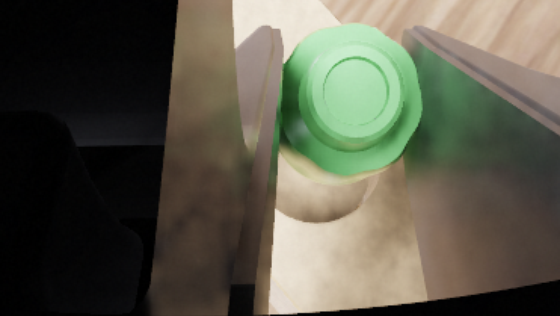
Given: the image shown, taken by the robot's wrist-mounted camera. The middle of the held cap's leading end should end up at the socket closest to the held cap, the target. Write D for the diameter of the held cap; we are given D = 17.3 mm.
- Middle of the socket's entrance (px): [317, 150]
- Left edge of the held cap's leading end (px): [269, 112]
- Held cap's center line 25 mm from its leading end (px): [354, 93]
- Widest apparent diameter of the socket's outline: 142 px
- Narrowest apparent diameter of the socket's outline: 133 px
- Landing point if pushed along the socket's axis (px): [315, 150]

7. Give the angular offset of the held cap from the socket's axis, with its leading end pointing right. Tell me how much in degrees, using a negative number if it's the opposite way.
1

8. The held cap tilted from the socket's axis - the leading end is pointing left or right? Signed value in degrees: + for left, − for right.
-1

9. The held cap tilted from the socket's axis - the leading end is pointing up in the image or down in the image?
Up
